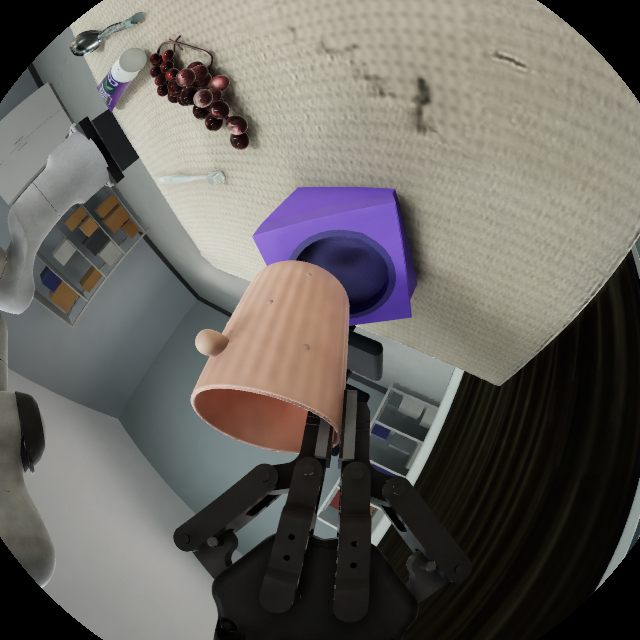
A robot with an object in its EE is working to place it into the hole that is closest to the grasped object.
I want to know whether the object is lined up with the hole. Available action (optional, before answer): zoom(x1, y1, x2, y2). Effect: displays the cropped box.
zoom(90, 100, 450, 460)
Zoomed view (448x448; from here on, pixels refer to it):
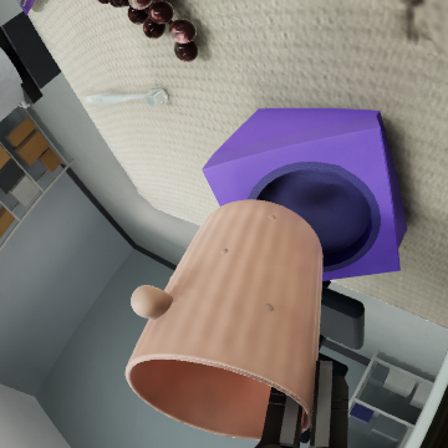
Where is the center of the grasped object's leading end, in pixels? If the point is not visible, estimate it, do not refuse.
(259, 252)
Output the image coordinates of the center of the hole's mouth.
(311, 223)
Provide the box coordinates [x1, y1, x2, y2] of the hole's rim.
[251, 169, 372, 267]
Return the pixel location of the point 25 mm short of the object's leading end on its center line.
(250, 282)
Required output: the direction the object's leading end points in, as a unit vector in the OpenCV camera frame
[0.13, -0.69, 0.71]
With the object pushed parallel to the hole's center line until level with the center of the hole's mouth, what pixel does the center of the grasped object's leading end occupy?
(268, 218)
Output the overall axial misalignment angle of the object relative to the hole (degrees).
0.9°
